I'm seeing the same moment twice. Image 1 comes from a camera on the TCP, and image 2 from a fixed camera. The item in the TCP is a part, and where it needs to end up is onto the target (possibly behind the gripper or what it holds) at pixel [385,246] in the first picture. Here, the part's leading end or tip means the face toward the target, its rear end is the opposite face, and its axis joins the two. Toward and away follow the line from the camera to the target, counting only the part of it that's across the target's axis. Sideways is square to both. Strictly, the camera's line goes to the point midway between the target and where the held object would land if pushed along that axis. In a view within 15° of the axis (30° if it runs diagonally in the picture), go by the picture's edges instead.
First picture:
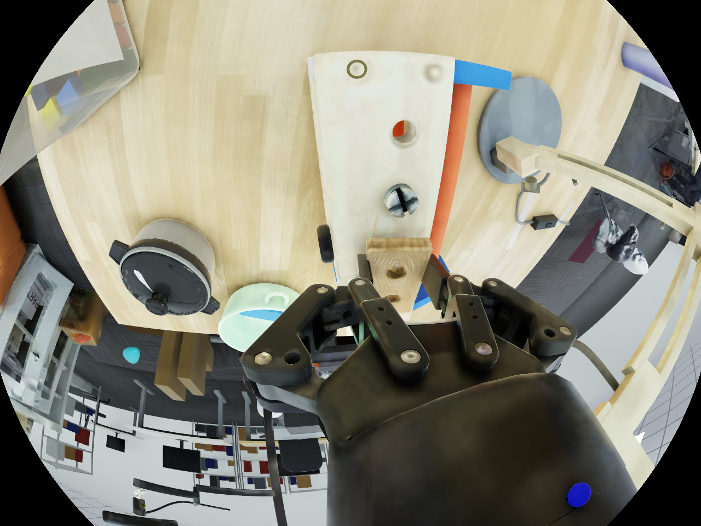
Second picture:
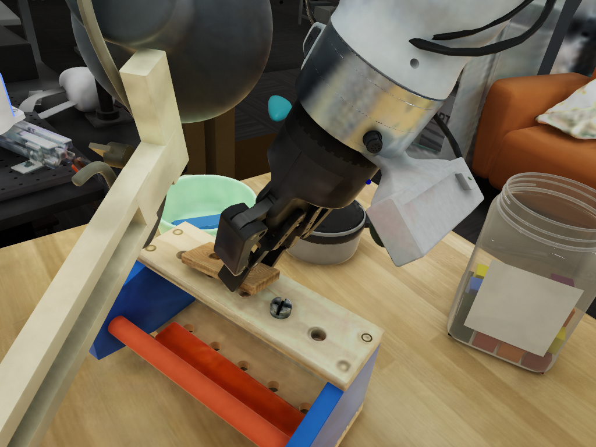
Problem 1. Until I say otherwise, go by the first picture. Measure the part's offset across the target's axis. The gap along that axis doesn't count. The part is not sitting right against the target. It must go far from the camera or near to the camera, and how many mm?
Near to the camera, by 24 mm.

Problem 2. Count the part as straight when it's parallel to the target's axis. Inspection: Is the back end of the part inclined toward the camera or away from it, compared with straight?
The back end is inclined 3° away from the camera.

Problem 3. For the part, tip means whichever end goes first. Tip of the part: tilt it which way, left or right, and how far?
12° to the left
